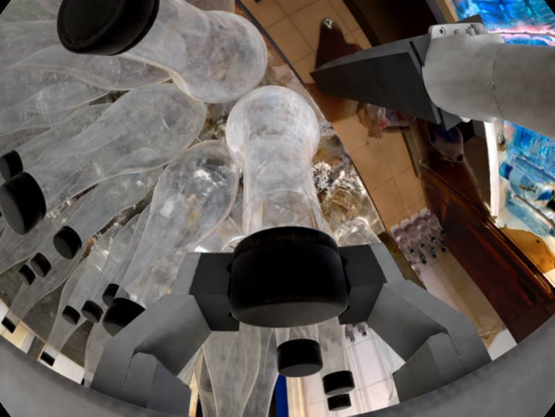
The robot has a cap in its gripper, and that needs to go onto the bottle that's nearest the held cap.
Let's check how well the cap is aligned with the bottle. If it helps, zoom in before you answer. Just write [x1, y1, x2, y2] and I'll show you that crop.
[180, 100, 390, 310]
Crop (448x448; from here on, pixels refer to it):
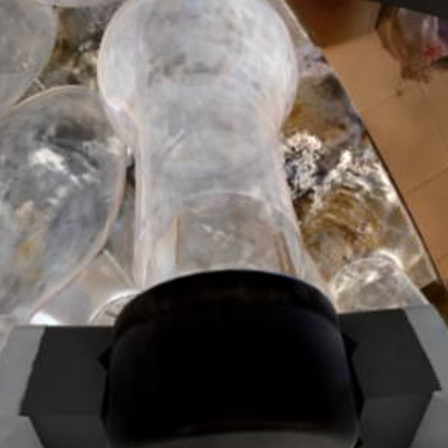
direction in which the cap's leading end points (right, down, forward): [-0.04, -0.76, 0.65]
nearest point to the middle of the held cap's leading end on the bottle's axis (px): (228, 351)
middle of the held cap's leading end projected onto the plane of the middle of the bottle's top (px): (222, 304)
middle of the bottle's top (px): (225, 320)
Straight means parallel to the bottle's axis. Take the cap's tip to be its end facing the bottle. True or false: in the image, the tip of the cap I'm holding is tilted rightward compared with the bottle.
True
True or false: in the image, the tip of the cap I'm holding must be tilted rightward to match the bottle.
False
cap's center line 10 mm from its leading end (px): (230, 404)
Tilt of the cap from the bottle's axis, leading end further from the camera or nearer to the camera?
nearer
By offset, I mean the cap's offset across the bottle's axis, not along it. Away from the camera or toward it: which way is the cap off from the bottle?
toward
